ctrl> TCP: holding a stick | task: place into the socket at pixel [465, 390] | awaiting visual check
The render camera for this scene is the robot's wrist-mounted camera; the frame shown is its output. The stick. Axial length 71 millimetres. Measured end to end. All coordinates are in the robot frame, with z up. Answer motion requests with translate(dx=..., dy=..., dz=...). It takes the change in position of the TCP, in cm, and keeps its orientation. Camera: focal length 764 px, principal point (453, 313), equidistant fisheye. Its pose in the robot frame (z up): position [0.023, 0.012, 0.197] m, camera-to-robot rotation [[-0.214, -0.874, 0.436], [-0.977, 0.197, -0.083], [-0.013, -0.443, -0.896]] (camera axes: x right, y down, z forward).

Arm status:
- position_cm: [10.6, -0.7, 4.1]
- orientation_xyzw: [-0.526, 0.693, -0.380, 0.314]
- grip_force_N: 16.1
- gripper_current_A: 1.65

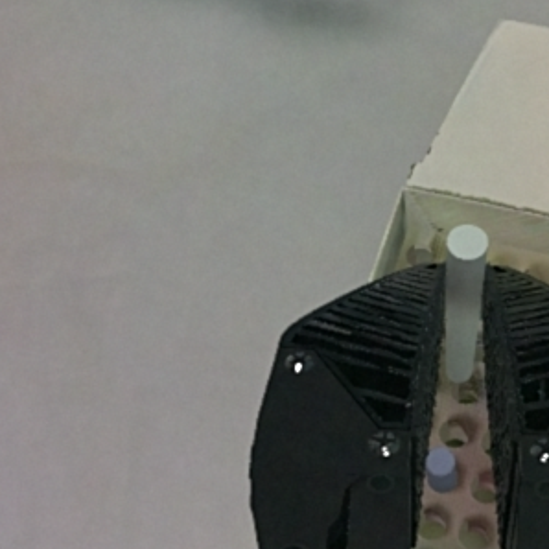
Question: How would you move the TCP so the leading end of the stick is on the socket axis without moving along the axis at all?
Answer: translate(dx=-0.5, dy=-0.1, dz=0.0)

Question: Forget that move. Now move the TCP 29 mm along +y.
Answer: translate(dx=0.0, dy=2.9, dz=0.0)
